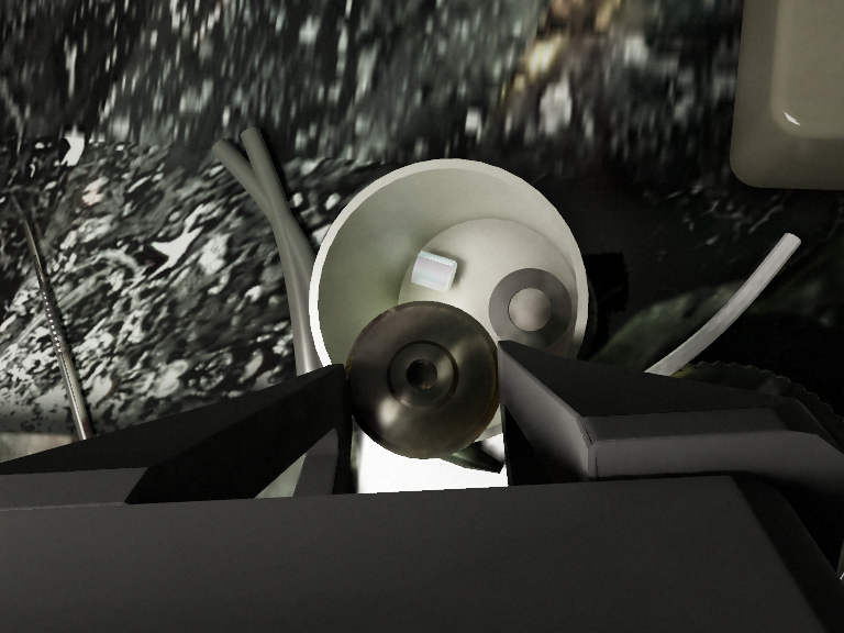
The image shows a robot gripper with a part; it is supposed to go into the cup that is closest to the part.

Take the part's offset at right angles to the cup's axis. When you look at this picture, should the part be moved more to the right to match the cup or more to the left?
right
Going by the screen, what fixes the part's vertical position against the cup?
Bring it higher
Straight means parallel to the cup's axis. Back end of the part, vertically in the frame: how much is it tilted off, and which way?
14°, up
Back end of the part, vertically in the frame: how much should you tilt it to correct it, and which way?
14°, down
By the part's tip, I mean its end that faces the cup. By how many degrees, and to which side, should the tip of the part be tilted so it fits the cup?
10° to the right
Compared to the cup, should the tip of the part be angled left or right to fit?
Right.
